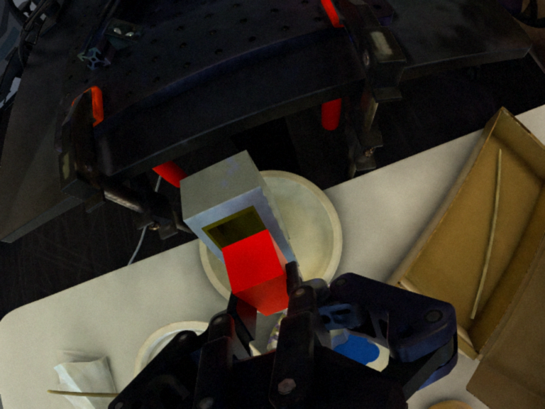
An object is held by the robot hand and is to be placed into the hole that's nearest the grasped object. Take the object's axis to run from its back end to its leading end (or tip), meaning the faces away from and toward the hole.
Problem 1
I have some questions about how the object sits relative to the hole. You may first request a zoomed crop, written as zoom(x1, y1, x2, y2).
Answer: zoom(190, 150, 350, 310)
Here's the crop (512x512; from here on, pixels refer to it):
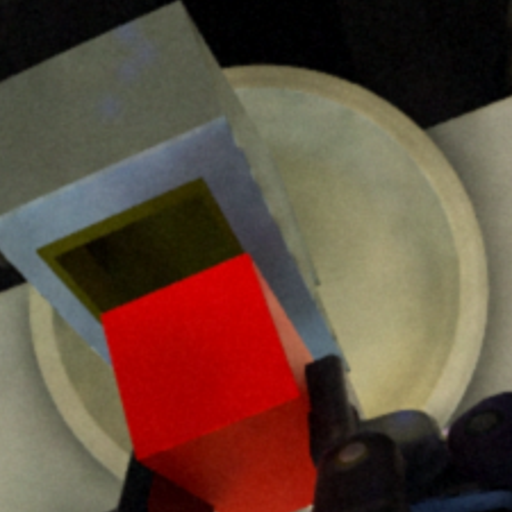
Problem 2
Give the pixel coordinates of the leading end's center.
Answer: (224, 347)
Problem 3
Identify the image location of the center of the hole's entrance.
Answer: (182, 303)
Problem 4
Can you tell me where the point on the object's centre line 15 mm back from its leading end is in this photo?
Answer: (245, 411)
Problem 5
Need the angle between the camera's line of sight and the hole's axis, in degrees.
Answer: 55
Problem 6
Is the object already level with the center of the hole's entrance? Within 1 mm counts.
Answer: No
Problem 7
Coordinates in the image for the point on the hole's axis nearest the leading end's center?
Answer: (199, 360)
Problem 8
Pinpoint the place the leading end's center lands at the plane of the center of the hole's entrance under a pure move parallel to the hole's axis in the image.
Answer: (206, 290)
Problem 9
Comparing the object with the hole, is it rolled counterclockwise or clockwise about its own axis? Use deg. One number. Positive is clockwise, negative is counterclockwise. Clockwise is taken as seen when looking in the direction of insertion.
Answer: -1
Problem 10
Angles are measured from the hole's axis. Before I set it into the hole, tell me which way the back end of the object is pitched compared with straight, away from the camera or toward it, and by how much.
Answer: Away from the camera by 4°
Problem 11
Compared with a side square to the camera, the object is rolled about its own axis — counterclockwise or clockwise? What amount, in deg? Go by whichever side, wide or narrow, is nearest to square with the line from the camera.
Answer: 10° counterclockwise
